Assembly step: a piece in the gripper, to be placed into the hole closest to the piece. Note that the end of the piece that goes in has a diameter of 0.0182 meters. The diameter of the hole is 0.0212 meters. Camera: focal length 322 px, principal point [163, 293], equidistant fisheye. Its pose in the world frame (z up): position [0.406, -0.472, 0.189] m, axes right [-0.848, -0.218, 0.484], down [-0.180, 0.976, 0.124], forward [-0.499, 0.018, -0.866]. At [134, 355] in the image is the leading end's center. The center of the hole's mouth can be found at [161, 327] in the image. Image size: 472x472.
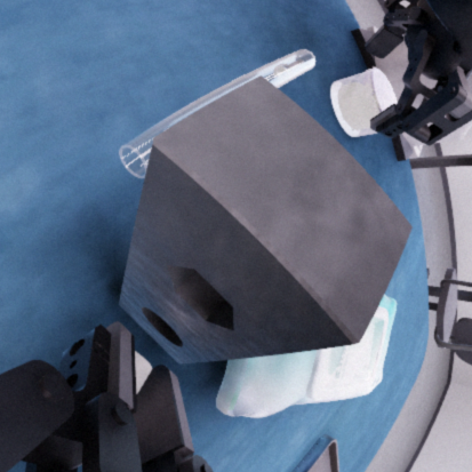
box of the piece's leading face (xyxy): [116, 341, 153, 369]
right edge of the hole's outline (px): [182, 346]
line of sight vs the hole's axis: 78°
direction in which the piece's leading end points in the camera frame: [0.56, -0.73, 0.39]
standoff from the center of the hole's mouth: 15.2 mm
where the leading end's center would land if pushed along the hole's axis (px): [163, 325]

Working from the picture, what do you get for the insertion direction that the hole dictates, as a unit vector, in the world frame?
[-0.59, -0.80, 0.00]

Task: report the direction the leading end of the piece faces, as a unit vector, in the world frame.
[-0.53, -0.83, -0.16]

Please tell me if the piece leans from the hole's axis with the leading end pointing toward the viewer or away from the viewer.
away

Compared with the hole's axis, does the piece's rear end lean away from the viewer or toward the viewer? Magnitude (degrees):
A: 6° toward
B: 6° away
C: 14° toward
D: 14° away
A

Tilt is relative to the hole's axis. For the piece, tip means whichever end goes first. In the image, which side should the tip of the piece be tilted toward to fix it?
Right

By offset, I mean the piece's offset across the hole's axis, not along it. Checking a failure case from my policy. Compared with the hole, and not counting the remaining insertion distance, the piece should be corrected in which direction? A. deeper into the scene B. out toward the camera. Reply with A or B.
A

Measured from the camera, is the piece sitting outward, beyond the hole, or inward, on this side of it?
Inward
